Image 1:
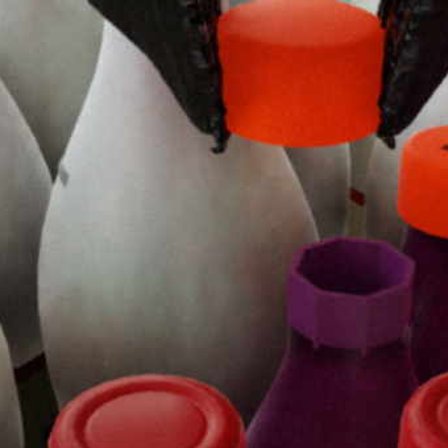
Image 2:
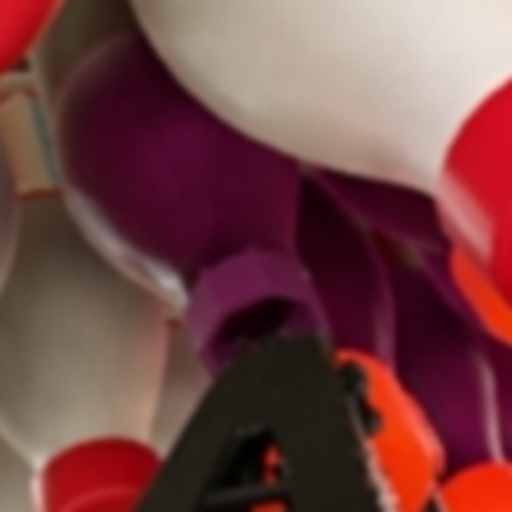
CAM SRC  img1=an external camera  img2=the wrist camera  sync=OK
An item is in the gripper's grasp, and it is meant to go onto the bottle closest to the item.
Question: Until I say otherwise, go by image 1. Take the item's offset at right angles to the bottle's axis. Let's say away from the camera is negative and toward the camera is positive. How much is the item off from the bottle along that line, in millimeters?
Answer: -1.4 mm

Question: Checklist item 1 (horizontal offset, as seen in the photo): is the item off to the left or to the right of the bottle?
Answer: Left

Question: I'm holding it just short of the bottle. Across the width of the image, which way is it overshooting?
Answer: To the left.
